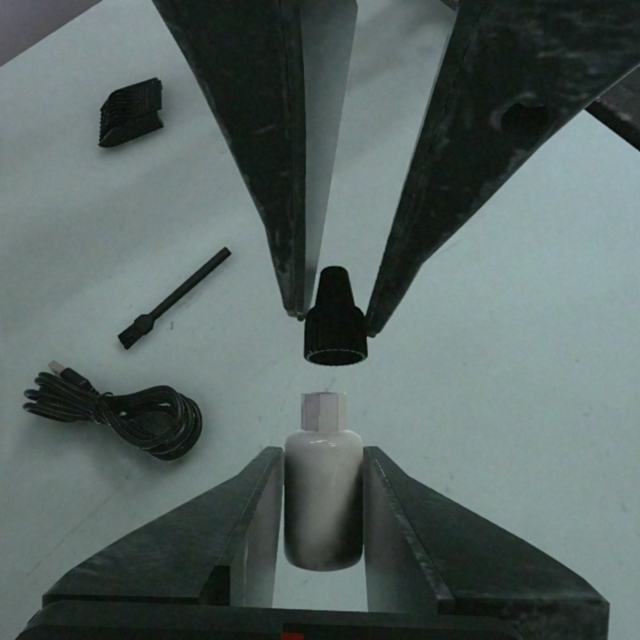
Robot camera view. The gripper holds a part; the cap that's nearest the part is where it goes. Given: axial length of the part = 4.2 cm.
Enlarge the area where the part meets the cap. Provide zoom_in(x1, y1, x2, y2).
zoom_in(200, 300, 480, 580)
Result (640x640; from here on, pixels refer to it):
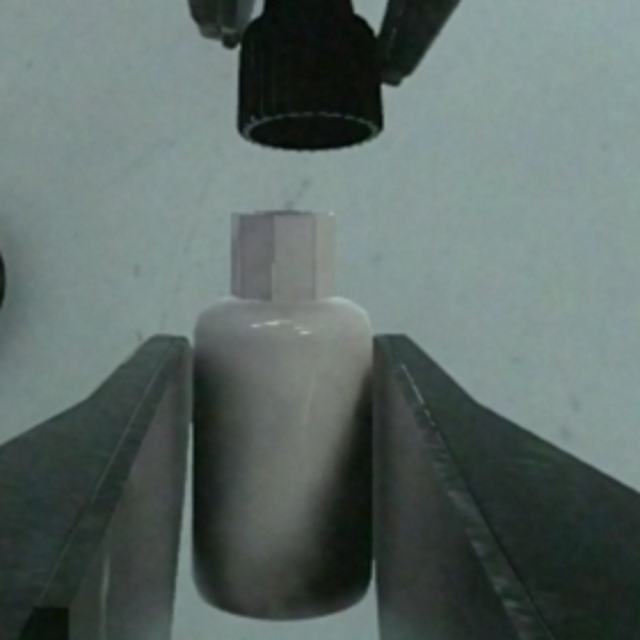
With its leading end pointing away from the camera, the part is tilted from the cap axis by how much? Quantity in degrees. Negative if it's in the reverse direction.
-15
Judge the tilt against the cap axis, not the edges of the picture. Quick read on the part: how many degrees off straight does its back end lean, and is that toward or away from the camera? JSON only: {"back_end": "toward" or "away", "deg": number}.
{"back_end": "away", "deg": 15}
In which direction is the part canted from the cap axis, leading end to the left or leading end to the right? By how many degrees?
1° right
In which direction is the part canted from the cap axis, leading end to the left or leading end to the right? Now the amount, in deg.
1° right
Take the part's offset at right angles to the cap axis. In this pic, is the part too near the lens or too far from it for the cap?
Too far
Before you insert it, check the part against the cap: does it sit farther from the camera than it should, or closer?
Farther
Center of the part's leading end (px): [283, 212]
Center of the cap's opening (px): [310, 133]
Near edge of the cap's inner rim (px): [311, 114]
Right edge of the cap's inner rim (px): [372, 132]
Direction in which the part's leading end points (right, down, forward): [0.00, -1.00, 0.09]
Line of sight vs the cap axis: 74°
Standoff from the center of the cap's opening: 6.5 mm
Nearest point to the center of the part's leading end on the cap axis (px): [311, 192]
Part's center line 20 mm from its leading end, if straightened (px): [284, 395]
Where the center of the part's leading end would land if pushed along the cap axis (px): [282, 156]
